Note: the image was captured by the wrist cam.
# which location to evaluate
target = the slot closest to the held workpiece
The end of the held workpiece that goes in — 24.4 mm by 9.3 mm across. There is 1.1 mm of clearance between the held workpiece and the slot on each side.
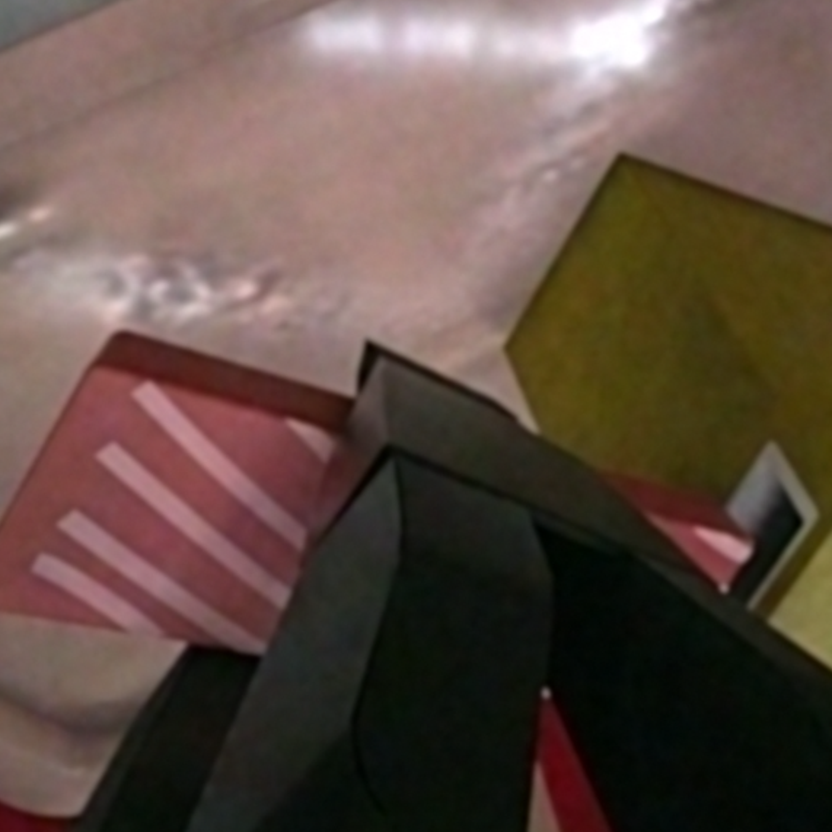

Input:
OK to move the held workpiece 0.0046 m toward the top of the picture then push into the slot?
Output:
Not yet. Swing the held workpiece's rear end 3° toward the bottom of the picture and 8° further from the camera, pivoting on its leading end. Twist it 9° clockwise, as seen from its rear end. Then make that move, and push it straight in.
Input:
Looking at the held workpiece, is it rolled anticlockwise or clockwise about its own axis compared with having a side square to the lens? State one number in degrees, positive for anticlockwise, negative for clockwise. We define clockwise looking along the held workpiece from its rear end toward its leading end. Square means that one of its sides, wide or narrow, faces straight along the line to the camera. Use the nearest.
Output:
-29
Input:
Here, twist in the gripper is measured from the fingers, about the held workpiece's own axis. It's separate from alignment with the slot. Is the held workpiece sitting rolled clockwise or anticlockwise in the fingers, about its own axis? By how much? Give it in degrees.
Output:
Anticlockwise, 13°
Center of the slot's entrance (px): (728, 570)
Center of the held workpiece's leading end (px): (686, 604)
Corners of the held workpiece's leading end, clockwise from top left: (720, 498), (759, 541), (650, 712), (616, 663)
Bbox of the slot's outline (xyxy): [658, 456, 806, 684]
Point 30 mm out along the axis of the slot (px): (517, 535)
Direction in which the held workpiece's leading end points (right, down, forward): [0.69, 0.33, 0.64]
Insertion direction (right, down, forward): [0.79, 0.27, 0.56]
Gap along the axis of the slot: 0.0056 m
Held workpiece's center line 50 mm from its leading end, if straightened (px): (286, 547)
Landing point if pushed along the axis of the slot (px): (723, 609)
